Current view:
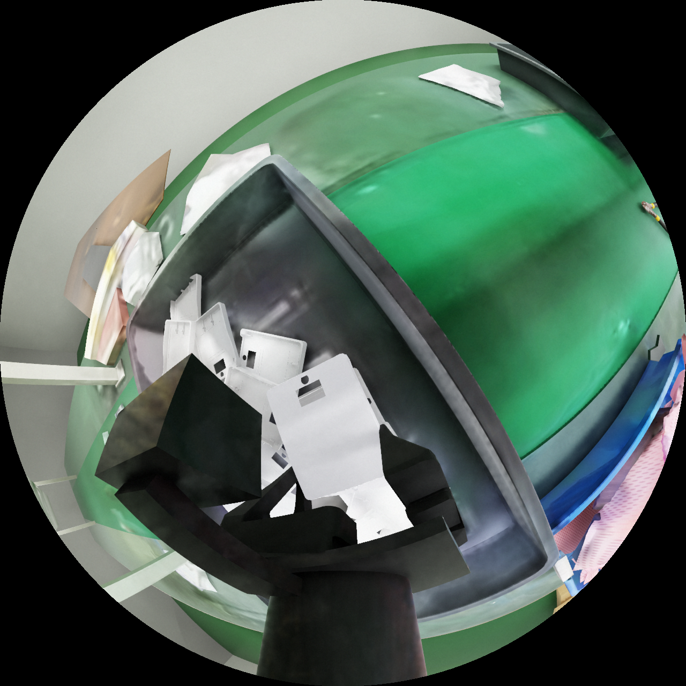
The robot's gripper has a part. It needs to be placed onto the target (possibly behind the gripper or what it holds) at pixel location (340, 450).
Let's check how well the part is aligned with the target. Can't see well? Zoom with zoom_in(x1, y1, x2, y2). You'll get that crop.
zoom_in(220, 260, 490, 530)
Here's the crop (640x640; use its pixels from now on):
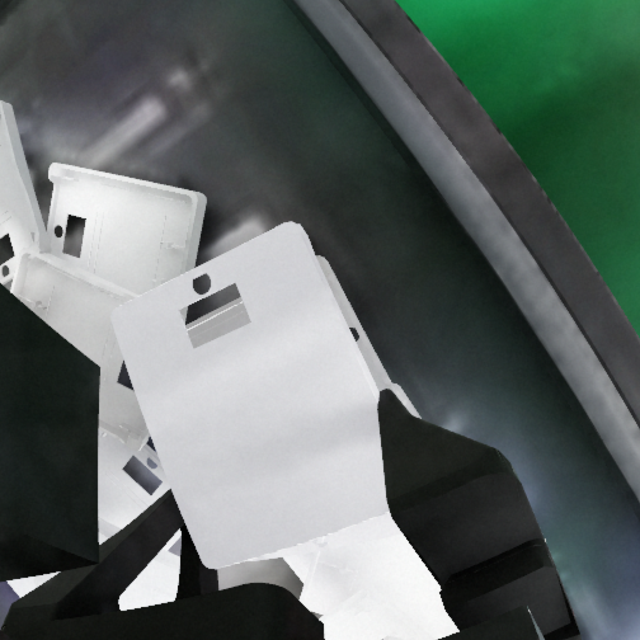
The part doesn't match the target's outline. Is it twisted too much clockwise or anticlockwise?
anticlockwise
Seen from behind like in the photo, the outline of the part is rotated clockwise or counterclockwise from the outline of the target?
counterclockwise
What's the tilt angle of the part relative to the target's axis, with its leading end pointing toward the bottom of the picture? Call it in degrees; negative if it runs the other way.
12
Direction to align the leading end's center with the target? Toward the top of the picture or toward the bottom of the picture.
Down
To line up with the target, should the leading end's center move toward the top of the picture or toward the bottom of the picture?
Down
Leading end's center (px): (259, 401)
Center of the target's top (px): (285, 450)
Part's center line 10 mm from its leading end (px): (248, 403)
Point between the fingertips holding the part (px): (289, 452)
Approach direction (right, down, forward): [0.28, 0.08, 0.96]
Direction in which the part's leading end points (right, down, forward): [0.26, 0.28, 0.92]
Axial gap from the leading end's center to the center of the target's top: 30.5 mm
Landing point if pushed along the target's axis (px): (288, 378)
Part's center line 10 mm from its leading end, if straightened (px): (247, 410)
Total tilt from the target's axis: 12 degrees
